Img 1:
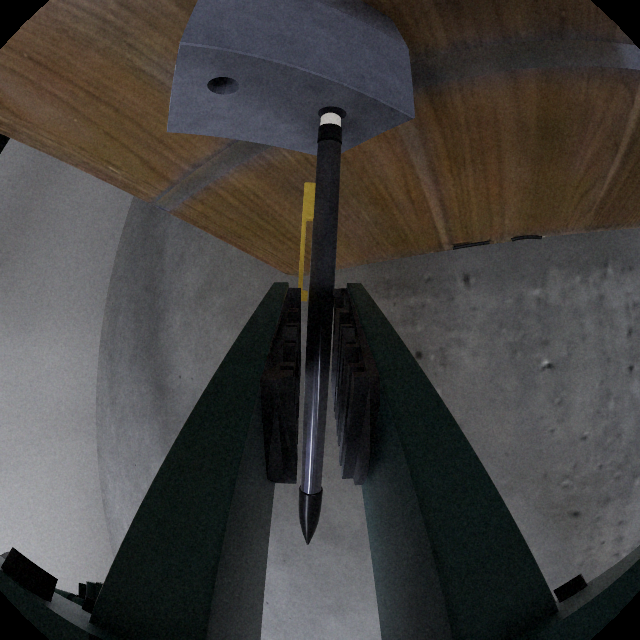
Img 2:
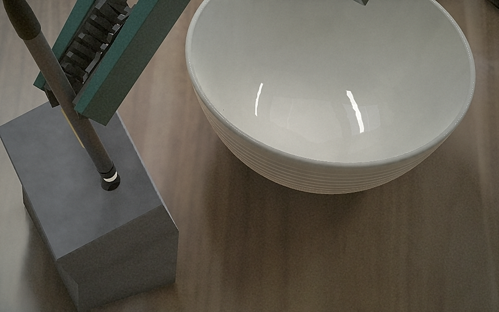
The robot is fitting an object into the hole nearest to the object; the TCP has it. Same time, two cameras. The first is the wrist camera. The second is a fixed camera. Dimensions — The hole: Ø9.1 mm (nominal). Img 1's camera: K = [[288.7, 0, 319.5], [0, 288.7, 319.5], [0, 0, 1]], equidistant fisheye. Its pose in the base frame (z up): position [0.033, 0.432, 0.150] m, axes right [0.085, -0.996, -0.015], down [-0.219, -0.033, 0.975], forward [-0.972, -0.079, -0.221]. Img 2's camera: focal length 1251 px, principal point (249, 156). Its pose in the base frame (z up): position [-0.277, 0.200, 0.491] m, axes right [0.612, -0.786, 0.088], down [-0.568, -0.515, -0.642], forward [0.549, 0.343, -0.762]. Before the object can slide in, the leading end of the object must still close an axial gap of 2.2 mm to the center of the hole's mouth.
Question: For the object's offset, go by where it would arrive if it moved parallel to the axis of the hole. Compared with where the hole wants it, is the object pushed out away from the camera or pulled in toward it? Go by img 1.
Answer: Pulled in
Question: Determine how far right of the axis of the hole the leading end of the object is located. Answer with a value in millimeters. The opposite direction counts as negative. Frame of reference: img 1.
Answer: 0
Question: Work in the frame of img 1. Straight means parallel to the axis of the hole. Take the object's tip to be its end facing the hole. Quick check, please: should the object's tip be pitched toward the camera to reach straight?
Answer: Yes
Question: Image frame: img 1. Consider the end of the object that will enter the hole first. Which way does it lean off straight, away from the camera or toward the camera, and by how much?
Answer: Away from the camera, 3°
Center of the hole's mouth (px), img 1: (332, 113)
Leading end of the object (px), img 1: (331, 116)
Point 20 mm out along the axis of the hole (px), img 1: (329, 168)
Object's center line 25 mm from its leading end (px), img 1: (327, 187)
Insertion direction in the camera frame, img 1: [0.05, -0.99, -0.16]
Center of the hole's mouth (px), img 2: (110, 181)
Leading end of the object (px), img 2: (110, 175)
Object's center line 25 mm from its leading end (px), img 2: (96, 150)
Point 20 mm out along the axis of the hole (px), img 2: (98, 163)
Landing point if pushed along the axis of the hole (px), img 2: (111, 177)
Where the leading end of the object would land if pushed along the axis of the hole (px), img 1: (331, 111)
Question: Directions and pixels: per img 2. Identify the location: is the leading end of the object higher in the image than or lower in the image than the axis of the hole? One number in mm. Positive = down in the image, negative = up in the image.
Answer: -2
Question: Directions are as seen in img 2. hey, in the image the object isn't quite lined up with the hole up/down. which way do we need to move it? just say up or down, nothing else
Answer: down
